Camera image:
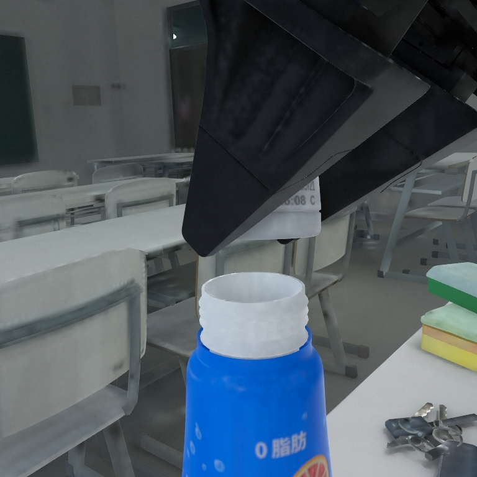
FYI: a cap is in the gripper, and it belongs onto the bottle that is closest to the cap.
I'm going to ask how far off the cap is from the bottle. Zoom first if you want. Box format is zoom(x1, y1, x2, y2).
zoom(120, 160, 340, 380)
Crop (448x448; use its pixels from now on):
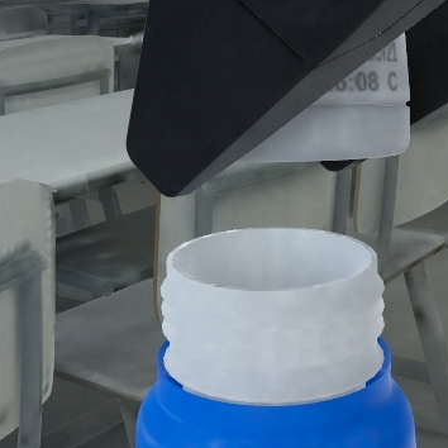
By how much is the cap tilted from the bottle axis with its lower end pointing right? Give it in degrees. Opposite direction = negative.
0
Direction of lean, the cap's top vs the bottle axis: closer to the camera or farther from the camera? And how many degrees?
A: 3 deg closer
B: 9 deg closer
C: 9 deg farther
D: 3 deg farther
C
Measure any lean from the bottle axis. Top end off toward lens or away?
away
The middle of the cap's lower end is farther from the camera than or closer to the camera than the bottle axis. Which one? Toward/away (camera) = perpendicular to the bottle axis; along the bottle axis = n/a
farther
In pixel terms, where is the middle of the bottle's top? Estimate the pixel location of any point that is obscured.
x=271, y=256
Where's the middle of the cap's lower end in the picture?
x=275, y=154
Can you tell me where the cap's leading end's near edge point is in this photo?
x=275, y=162
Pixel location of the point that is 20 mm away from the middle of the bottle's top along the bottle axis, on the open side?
x=268, y=130
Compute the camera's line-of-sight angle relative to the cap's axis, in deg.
87 deg
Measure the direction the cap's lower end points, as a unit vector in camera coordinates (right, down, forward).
[0.02, 1.00, 0.06]
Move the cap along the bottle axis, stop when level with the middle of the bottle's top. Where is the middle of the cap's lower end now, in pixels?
x=276, y=251
